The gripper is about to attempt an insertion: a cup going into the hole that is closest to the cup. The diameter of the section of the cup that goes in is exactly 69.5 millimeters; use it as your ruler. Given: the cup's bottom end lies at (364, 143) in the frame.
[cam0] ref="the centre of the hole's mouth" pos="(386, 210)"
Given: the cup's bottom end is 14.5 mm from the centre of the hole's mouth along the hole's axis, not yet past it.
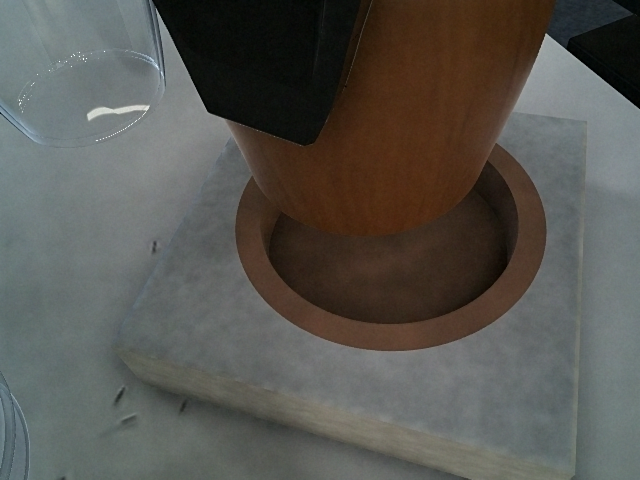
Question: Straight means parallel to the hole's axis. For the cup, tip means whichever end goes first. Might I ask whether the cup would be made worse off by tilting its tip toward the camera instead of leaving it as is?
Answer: No
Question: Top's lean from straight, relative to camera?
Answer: 2° toward the camera.
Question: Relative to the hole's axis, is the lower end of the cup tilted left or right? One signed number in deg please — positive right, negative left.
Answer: -1
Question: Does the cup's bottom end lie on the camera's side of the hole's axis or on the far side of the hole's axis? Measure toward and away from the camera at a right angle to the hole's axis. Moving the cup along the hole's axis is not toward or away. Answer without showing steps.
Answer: Far side
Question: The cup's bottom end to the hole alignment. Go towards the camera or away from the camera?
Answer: Towards
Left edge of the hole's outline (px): (261, 211)
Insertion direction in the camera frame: [0.08, 0.60, 0.80]
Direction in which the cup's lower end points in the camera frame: [0.07, 0.58, 0.81]
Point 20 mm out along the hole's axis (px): (387, 160)
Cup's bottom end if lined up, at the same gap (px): (386, 175)
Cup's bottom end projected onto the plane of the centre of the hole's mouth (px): (365, 179)
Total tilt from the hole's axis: 2 degrees
